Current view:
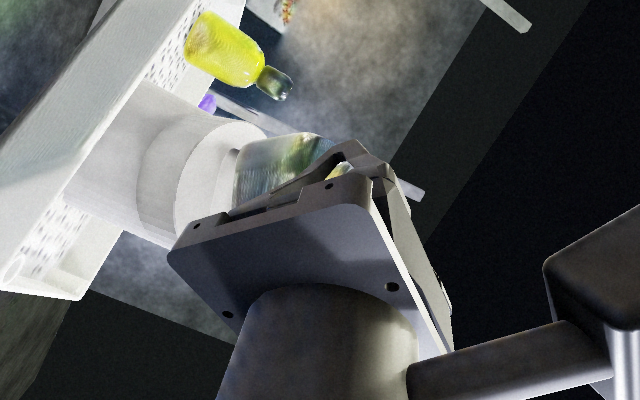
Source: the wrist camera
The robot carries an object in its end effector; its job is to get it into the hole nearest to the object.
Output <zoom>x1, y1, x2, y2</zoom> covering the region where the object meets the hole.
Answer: <zoom>90, 60, 320, 290</zoom>
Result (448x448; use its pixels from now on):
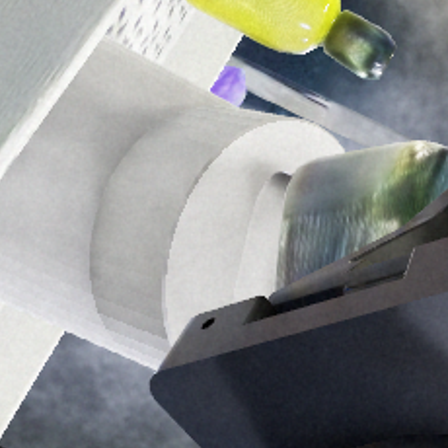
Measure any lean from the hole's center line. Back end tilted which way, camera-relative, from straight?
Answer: Toward the camera.
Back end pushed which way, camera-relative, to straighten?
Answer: Away from the camera.
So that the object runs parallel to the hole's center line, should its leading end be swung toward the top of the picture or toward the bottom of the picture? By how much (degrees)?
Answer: Up, 7.9°
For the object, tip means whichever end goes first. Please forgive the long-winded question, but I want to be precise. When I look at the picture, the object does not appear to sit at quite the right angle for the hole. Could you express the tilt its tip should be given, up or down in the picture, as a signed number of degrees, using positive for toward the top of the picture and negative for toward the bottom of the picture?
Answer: +7.9°
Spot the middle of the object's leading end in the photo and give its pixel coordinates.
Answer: (321, 252)
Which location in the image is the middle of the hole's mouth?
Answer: (280, 261)
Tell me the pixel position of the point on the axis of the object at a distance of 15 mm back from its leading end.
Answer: (346, 252)
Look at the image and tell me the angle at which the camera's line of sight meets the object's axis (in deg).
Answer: 33.1°
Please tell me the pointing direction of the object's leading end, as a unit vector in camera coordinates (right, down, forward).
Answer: [-0.68, -0.02, 0.73]
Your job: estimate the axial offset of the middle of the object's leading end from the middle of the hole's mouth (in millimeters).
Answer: 16.1 mm
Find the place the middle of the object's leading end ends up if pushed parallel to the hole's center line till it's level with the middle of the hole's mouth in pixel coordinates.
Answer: (286, 242)
